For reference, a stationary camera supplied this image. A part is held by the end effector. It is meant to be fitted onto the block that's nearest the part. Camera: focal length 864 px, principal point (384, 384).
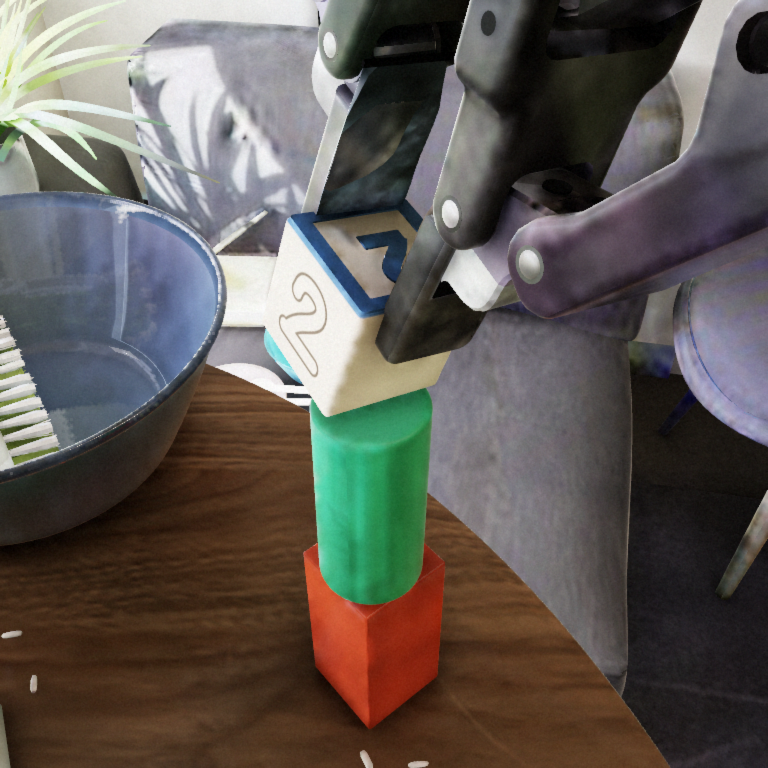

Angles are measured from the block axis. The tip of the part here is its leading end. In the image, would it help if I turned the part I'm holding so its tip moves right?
Yes
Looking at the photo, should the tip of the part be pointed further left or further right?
It should be pointed further right.
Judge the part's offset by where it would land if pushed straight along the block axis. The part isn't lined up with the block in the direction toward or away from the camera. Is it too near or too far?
Too far
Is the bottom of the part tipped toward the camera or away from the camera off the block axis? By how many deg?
Away, 6°
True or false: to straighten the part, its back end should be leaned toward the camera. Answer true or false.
false
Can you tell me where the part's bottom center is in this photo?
(348, 354)
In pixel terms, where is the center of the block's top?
(371, 401)
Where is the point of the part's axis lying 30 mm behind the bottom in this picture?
(384, 254)
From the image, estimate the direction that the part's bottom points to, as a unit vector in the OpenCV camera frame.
[-0.27, 0.66, 0.70]
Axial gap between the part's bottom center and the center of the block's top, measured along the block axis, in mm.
8.8 mm
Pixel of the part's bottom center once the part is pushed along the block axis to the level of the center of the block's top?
(349, 382)
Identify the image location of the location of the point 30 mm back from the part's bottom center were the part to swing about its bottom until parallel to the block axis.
(344, 242)
